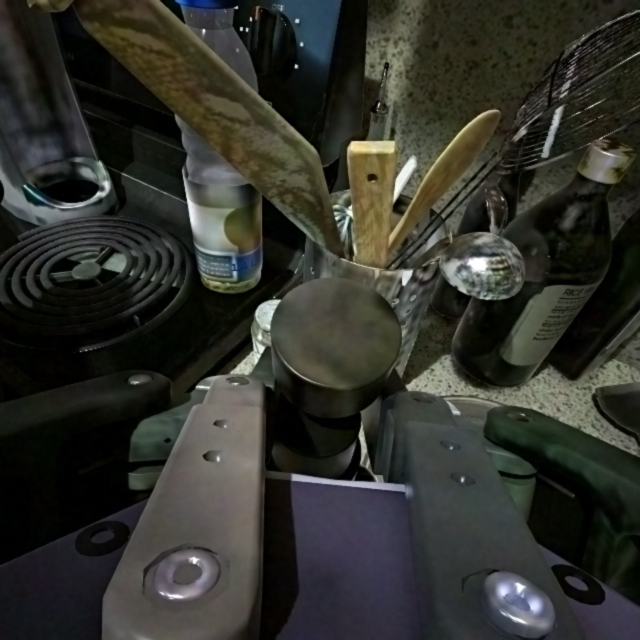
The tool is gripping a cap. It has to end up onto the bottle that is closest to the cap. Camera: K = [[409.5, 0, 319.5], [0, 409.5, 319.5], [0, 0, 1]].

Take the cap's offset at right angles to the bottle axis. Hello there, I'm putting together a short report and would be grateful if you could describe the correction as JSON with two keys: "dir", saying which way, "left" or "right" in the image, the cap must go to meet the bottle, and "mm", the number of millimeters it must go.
{"dir": "left", "mm": 1.5}
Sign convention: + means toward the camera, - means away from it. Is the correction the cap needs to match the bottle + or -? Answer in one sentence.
The correction is +.
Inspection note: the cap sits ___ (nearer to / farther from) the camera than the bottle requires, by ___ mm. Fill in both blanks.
Farther from, 8.4 mm
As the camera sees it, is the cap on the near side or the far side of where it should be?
the far side
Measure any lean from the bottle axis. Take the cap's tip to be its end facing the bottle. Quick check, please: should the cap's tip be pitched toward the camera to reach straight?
Yes
